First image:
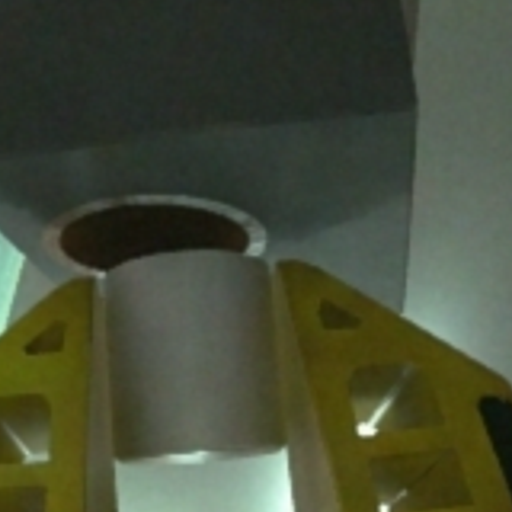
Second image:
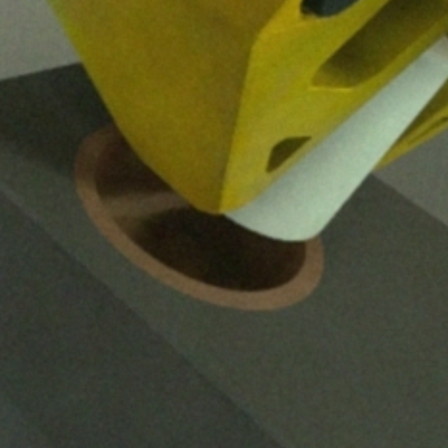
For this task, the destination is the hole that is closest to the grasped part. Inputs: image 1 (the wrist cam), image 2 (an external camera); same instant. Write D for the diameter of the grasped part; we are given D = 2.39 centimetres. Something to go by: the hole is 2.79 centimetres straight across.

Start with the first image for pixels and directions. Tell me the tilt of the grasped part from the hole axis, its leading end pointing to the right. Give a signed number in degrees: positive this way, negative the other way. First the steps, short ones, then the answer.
Leading end at x=186, y=276
20 mm back along its center line: x=197, y=415
If it were straight, that would be at x=189, y=413
The difference has a component of 8.9 px to the right
At about 7.29 px/mm, that's 8.9 / 7.29 = 1.2 mm
Its tail end leans asin(1.2 / 20) = 3° that way, so its leading end points to the left
=> -3
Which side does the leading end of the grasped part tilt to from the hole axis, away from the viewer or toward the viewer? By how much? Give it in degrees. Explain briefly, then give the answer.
If it were straight, the grasped part would be seen about 69° from end-on
It's seen about 74° from end-on
Its tail end leans 74 - 69 = 5° away from the viewer, so its leading end points toward the viewer
=> toward, 5°
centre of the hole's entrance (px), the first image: x=154, y=244
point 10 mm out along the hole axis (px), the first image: x=154, y=310
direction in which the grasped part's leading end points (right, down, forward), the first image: [-0.09, -0.96, 0.25]
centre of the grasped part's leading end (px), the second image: x=244, y=165
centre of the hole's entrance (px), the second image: x=203, y=201
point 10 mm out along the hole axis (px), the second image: x=238, y=136
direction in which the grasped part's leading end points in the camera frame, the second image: [-0.50, 0.77, 0.39]
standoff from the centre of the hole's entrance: 5.0 mm
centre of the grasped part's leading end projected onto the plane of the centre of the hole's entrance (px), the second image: x=227, y=195
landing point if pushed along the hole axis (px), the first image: x=186, y=244
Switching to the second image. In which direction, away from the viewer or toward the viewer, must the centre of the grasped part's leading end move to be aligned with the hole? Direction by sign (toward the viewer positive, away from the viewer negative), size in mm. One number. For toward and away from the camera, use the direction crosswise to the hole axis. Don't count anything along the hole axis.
4.0
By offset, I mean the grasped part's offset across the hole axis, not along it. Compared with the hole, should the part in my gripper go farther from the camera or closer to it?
It should go closer to the camera.
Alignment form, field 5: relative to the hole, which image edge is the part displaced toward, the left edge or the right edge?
Right edge
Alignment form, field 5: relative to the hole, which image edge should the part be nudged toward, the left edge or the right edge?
Left edge
